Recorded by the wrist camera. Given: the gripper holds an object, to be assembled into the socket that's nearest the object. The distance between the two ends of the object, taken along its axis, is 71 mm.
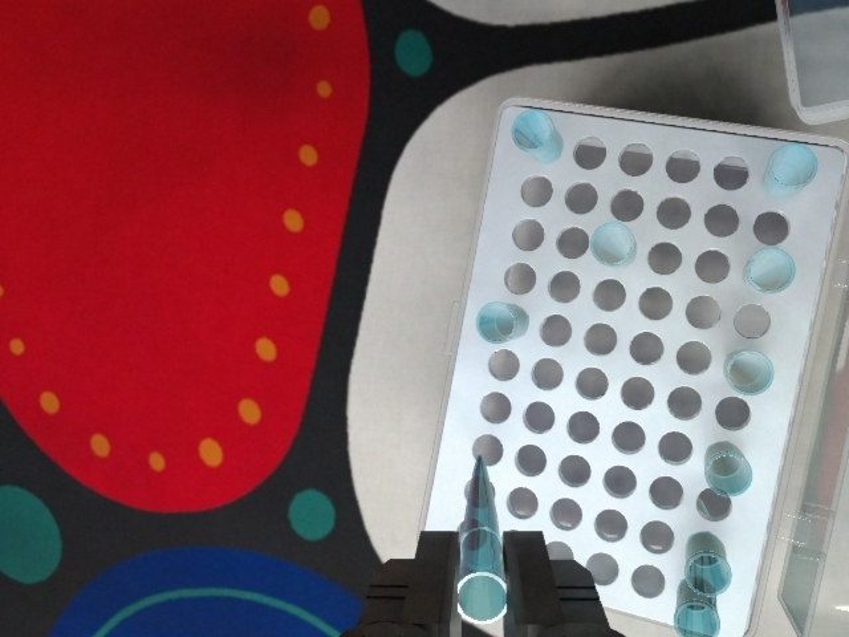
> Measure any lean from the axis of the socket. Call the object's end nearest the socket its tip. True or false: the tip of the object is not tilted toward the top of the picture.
False

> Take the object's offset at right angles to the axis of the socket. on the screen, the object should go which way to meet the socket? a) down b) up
b

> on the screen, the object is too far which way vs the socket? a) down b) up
a

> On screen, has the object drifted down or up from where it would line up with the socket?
Down

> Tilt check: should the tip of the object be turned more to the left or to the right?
right

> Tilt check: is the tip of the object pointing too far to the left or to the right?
left

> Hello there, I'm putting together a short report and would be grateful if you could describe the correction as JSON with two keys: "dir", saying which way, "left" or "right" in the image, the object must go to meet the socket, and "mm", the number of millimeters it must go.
{"dir": "right", "mm": 1.7}
